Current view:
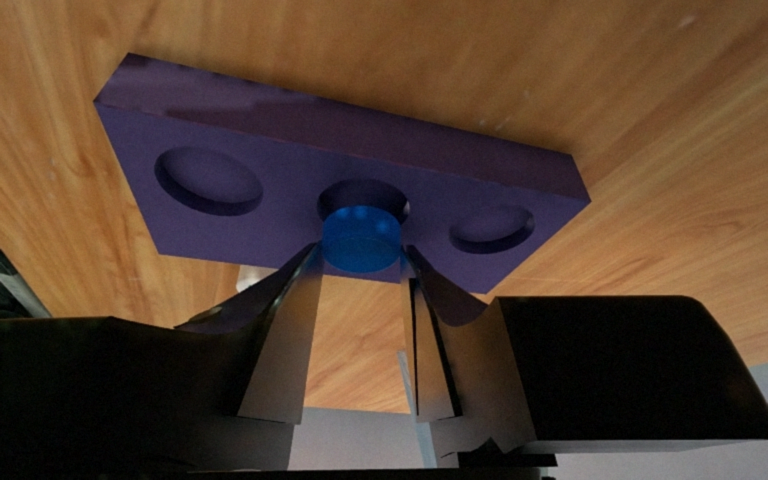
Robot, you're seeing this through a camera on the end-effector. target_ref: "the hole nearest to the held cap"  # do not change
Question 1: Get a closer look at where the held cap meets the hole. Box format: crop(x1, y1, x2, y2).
crop(300, 150, 450, 300)
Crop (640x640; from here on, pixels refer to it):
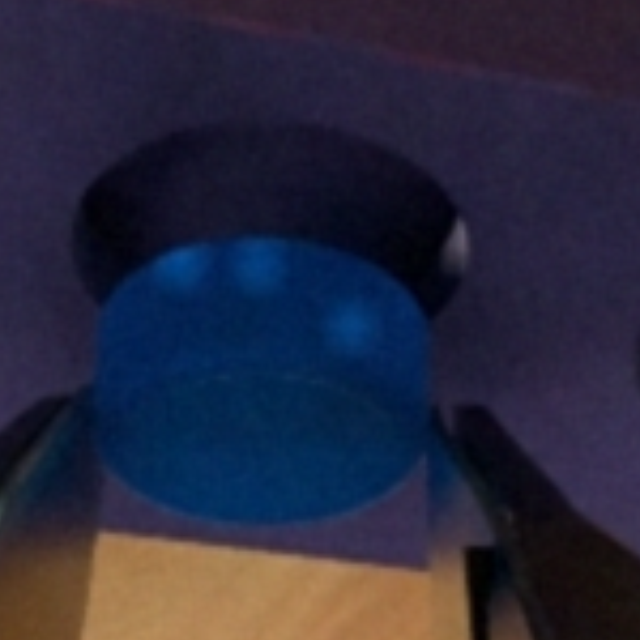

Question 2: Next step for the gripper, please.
Move the held cap 4.9 mm toward the viewer. Then push it straight in.

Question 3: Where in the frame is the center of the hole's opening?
[269, 258]

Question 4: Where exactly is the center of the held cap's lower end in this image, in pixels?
[264, 341]

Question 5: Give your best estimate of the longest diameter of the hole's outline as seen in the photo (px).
396 px

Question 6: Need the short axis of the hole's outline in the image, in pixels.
250 px

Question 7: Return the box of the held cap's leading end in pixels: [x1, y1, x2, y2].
[98, 237, 428, 429]

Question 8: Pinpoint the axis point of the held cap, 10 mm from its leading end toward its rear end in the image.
[261, 432]

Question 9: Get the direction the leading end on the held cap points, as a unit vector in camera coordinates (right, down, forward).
[-0.02, -0.83, 0.56]

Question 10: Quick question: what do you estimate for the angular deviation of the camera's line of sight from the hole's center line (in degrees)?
51°

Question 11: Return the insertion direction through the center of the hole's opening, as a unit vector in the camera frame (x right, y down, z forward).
[-0.01, -0.83, 0.57]

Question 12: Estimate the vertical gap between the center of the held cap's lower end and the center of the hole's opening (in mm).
5.9 mm

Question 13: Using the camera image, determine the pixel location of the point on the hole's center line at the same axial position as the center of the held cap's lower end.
[267, 309]

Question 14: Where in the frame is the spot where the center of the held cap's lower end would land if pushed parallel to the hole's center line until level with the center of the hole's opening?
[265, 290]
